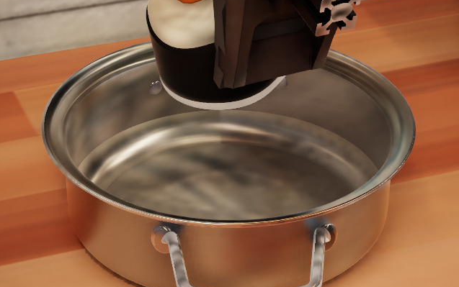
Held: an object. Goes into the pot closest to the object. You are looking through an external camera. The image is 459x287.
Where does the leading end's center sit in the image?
(231, 62)
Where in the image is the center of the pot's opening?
(228, 119)
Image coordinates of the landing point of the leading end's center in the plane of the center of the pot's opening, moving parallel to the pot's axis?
(231, 116)
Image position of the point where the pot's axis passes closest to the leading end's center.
(229, 64)
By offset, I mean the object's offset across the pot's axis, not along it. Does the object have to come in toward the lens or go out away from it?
in
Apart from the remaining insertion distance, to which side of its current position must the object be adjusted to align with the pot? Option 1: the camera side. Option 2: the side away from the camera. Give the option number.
1
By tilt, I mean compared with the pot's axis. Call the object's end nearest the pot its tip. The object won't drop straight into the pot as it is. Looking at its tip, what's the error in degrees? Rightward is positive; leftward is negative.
+8°
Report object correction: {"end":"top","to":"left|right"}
{"end":"top","to":"right"}
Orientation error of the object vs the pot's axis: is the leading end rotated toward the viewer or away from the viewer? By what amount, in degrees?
Away, 17°
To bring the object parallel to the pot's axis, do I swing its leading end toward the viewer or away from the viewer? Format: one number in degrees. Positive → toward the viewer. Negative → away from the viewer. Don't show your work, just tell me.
17
